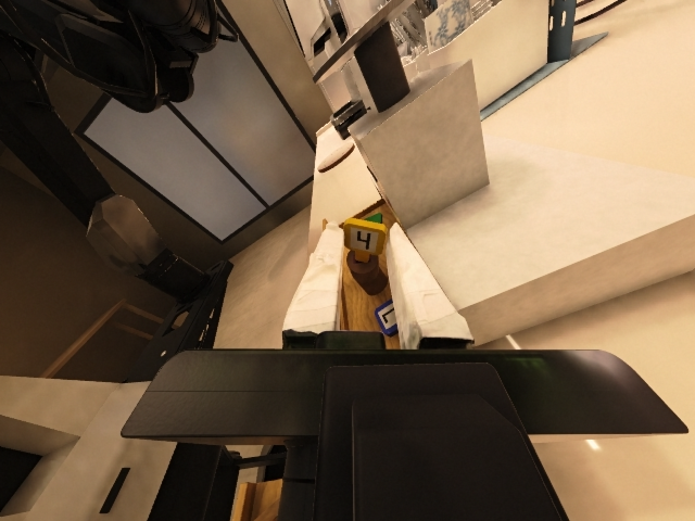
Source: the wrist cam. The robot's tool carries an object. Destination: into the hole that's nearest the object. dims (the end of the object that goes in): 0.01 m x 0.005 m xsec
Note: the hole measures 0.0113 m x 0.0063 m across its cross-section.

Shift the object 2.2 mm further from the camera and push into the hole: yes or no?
No. Tilt the object's back end 10° to the left and 9° nearer to the camera, pivoting on its leading end. Turn it 17° anticlockwise, as seen from its back end. Then make that move, and push it straight in.

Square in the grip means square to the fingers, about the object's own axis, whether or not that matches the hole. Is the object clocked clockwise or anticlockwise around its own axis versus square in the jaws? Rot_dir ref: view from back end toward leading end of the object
Clockwise

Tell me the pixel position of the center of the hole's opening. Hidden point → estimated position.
(362, 258)

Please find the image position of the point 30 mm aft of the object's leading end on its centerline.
(364, 233)

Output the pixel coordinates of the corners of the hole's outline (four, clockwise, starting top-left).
(354, 255), (369, 254), (369, 261), (354, 263)

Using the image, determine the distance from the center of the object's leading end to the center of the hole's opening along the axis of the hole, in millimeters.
2.2 mm

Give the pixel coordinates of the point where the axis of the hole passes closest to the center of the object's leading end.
(361, 257)

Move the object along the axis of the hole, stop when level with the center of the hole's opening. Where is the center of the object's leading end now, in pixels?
(362, 261)
